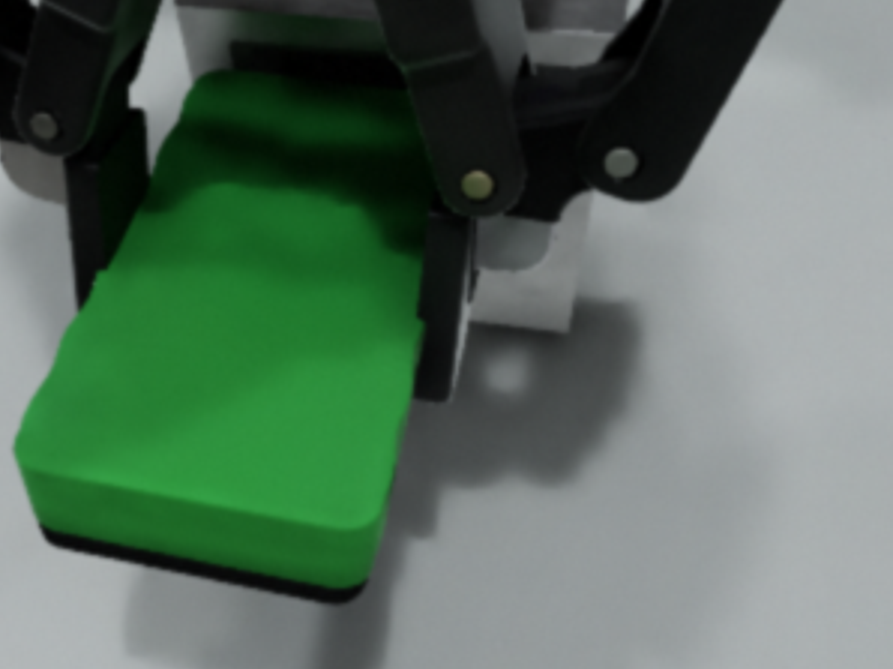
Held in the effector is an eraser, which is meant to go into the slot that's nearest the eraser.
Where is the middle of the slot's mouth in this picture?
(397, 102)
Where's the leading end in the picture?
(336, 122)
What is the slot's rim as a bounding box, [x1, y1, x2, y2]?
[250, 50, 552, 152]
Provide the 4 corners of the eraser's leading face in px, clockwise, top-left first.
(213, 63), (466, 93), (456, 180), (219, 148)
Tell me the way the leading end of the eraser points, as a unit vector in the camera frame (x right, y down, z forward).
[0.27, -0.75, 0.60]
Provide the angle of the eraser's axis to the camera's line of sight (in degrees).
38 deg
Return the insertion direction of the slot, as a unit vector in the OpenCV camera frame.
[0.24, -0.86, 0.45]
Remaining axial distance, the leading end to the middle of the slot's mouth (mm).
3 mm
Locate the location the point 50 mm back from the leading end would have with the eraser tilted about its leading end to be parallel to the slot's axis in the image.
(279, 329)
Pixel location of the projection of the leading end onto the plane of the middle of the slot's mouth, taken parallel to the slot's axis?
(340, 111)
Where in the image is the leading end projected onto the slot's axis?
(394, 114)
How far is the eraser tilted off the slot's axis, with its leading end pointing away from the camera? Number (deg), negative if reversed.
11
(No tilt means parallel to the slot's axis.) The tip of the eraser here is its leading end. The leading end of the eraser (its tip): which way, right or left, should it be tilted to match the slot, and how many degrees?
Left, 3°
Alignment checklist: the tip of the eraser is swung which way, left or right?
right
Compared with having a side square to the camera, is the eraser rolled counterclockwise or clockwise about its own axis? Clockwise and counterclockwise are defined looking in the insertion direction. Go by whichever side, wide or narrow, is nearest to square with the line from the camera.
Counterclockwise
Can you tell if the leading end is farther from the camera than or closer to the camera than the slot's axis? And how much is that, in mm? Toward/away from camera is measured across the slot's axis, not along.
Farther, 6 mm
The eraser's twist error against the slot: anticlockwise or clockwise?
The twist error is clockwise.
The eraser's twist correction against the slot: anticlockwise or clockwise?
The twist correction is anticlockwise.
